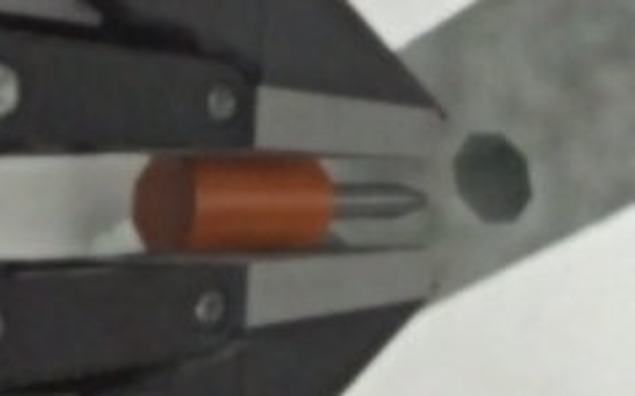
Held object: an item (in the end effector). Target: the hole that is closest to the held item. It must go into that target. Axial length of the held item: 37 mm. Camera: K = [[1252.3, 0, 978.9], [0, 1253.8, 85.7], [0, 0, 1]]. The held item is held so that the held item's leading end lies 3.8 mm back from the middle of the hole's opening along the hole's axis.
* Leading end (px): (425, 200)
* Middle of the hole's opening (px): (492, 178)
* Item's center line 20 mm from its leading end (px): (296, 202)
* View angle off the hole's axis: 43°
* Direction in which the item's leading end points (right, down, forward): [0.43, 0.07, 0.90]
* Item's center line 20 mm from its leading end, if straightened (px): (309, 242)
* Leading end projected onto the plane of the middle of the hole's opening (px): (444, 193)

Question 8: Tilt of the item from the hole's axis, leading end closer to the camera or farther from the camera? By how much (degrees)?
1° closer

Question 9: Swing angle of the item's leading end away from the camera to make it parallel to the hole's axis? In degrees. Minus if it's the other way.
1

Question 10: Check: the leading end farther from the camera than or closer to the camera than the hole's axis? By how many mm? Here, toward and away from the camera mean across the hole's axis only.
9.4 mm farther

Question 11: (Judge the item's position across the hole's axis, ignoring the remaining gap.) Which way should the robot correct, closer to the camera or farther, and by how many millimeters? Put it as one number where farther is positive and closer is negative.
-9.4 mm
